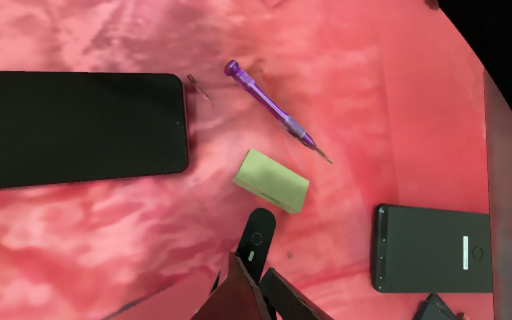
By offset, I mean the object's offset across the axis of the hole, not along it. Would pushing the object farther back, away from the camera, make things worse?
No

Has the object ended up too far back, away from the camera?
No

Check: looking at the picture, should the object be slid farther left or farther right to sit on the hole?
Farther right

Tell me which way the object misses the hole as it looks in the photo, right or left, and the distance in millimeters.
Left, 2 millimeters

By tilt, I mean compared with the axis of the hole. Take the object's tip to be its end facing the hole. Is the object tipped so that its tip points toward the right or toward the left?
Its tip points toward the left.

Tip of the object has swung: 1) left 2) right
1

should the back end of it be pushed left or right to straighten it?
left
